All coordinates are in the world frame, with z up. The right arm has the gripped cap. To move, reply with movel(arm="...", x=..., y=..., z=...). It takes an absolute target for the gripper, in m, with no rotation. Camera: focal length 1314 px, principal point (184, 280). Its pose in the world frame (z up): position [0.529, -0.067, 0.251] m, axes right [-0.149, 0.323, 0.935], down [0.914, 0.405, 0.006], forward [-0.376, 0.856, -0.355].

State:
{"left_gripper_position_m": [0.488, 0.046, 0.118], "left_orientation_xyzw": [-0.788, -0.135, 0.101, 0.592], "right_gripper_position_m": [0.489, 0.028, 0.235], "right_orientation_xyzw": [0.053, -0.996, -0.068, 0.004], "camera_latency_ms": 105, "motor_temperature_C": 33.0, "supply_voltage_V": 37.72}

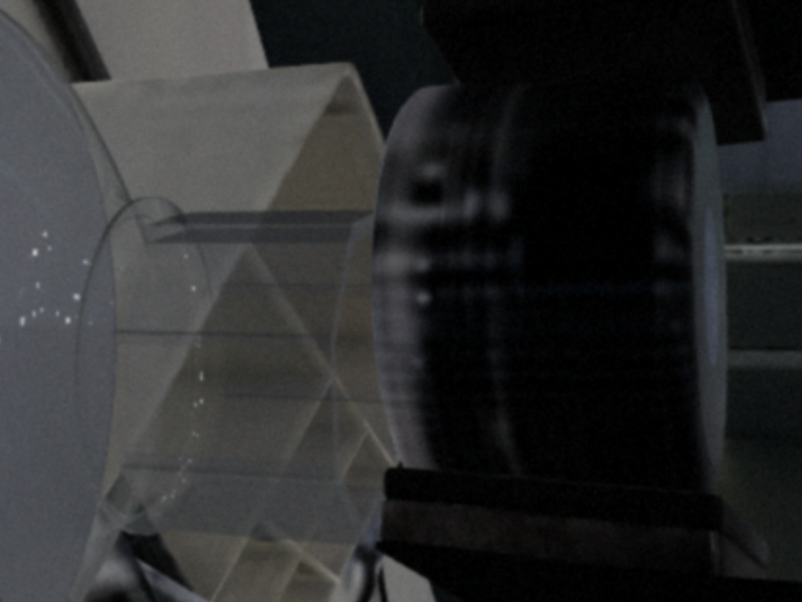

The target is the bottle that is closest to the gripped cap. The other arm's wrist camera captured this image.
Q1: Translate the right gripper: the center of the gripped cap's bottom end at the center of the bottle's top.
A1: movel(arm="right", x=0.496, y=0.029, z=0.231)
